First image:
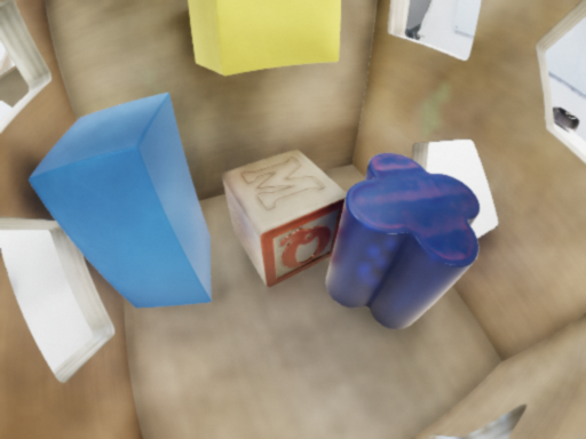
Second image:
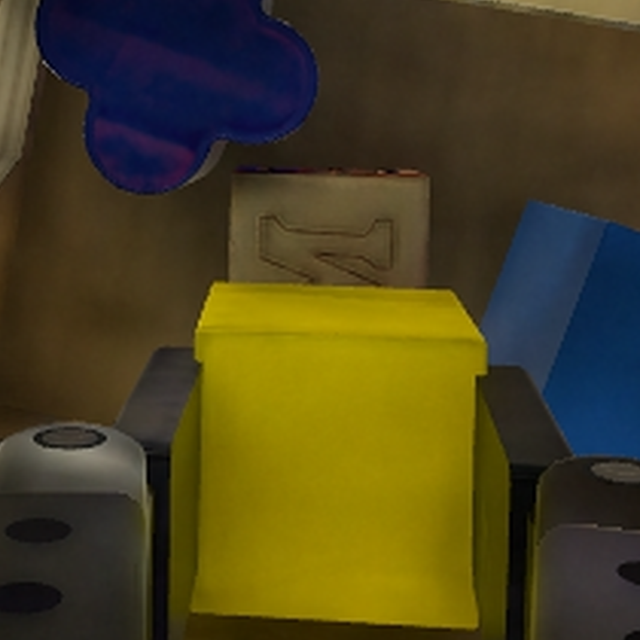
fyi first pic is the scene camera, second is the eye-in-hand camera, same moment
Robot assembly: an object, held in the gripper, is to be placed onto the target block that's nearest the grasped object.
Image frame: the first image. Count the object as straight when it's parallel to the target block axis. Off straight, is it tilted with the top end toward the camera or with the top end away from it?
Top away

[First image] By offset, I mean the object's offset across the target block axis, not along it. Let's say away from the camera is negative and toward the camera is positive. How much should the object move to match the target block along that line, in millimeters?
+11.7 mm

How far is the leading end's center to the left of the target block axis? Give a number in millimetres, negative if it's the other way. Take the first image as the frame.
5.2
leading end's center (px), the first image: [260, 59]
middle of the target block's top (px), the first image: [282, 182]
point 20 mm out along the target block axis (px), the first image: [282, 123]
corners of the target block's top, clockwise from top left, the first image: [220, 172], [297, 147], [352, 195], [260, 235]
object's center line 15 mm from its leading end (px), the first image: [257, 7]
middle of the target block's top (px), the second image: [328, 274]
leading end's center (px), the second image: [329, 404]
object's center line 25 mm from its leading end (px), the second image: [334, 465]
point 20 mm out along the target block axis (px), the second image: [331, 288]
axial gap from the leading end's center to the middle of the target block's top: 34.7 mm
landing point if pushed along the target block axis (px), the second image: [323, 359]
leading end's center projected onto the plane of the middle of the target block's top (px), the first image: [265, 161]

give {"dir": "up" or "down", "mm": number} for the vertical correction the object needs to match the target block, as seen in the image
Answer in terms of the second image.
{"dir": "up", "mm": 12.8}

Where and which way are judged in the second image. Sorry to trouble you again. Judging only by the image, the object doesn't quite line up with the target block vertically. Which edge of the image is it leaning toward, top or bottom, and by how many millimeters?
Bottom, 12.8 mm
